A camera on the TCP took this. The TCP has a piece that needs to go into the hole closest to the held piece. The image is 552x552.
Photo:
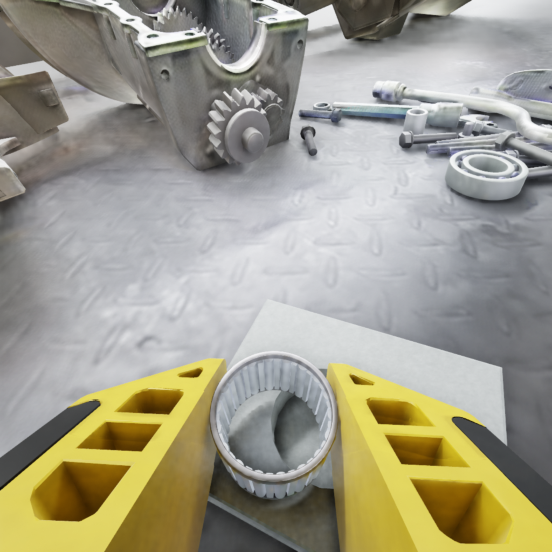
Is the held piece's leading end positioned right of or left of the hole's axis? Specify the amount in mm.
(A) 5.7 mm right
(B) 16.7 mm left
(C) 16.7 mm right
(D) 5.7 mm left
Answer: B
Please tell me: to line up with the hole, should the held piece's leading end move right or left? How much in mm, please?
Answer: Right, 16.7 mm
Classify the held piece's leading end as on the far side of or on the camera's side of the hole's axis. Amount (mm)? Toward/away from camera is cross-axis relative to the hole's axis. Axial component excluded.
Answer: Camera's side, 5.5 mm
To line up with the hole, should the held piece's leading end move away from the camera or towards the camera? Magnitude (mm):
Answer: Away, 5.5 mm
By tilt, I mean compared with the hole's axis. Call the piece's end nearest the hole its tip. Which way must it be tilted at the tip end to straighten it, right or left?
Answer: right
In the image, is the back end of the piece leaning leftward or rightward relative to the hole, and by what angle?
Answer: Rightward, 4°
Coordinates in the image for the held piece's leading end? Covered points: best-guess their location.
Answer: (274, 436)
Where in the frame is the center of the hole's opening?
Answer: (327, 421)
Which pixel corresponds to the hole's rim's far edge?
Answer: (323, 368)
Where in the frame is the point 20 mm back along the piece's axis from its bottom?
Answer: (273, 410)
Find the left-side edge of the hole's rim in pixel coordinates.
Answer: (270, 420)
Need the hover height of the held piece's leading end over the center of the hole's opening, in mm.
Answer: 2.9 mm
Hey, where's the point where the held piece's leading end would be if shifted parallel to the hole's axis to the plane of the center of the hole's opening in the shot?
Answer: (274, 439)
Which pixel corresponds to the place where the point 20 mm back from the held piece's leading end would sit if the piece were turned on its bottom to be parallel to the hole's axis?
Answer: (268, 410)
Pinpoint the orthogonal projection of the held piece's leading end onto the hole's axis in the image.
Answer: (328, 417)
